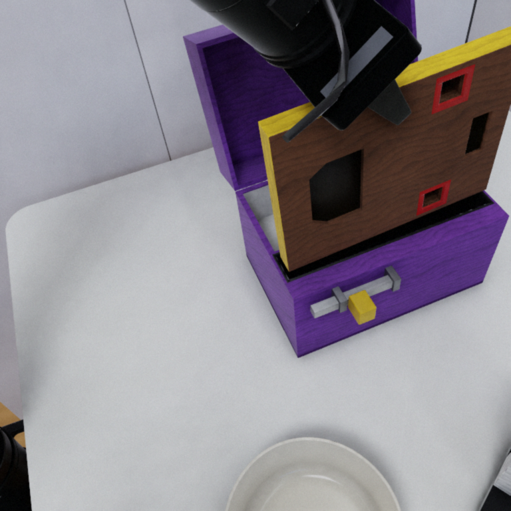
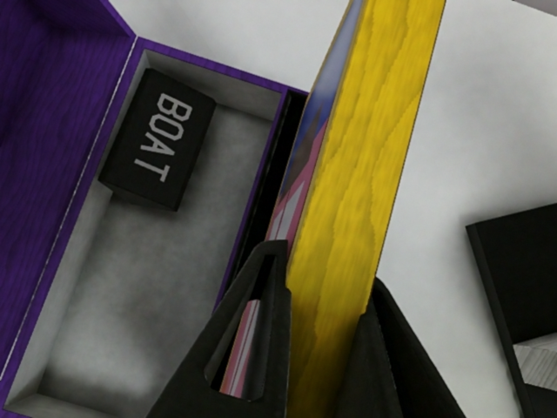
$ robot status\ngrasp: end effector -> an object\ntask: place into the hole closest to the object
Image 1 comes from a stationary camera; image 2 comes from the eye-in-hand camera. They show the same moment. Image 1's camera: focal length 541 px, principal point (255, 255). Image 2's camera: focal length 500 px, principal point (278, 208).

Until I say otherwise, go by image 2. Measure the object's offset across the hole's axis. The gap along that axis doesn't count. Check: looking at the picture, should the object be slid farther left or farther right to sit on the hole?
Farther left
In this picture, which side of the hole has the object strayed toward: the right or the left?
It has strayed toward the right.
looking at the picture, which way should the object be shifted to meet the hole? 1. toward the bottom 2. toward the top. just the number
2
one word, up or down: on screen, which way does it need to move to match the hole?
up
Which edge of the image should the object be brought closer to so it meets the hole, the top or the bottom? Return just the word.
top
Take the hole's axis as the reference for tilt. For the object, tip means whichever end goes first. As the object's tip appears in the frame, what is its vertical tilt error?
Tip tilted up
